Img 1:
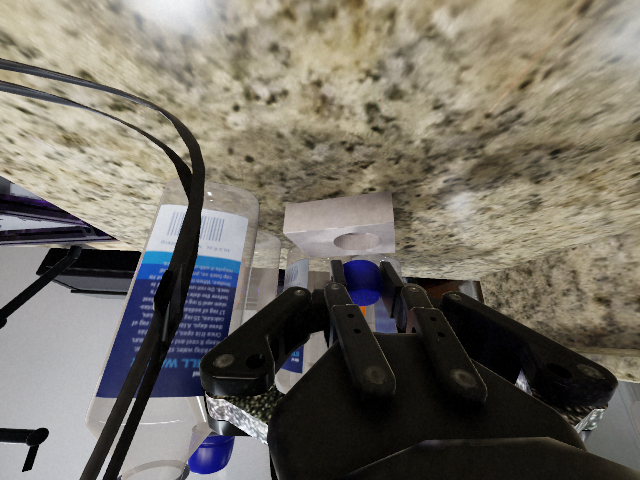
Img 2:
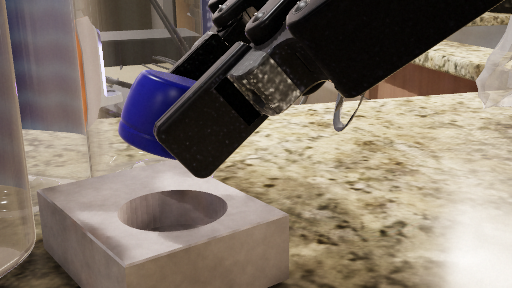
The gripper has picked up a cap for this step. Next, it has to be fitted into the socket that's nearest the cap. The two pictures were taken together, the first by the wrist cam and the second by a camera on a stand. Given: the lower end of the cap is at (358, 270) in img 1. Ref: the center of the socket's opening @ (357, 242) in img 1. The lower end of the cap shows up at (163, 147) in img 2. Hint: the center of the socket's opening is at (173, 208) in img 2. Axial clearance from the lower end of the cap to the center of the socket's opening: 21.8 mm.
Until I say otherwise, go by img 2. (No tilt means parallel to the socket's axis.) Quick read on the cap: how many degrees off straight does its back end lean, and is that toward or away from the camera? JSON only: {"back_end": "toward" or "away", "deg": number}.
{"back_end": "away", "deg": 3}
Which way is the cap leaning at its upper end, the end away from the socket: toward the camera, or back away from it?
Back away from it
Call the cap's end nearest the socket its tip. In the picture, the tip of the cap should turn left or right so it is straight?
right
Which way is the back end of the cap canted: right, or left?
It's canted right.
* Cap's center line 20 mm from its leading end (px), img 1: (360, 295)
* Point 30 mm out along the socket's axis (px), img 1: (358, 281)
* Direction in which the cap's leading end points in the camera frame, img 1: [0.02, -0.76, 0.65]
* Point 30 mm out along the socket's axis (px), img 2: (167, 121)
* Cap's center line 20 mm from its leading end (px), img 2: (180, 87)
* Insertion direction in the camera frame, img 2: [0.02, 0.96, 0.28]
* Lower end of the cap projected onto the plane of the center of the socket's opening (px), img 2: (167, 210)
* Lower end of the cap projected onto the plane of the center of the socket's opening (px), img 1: (357, 243)
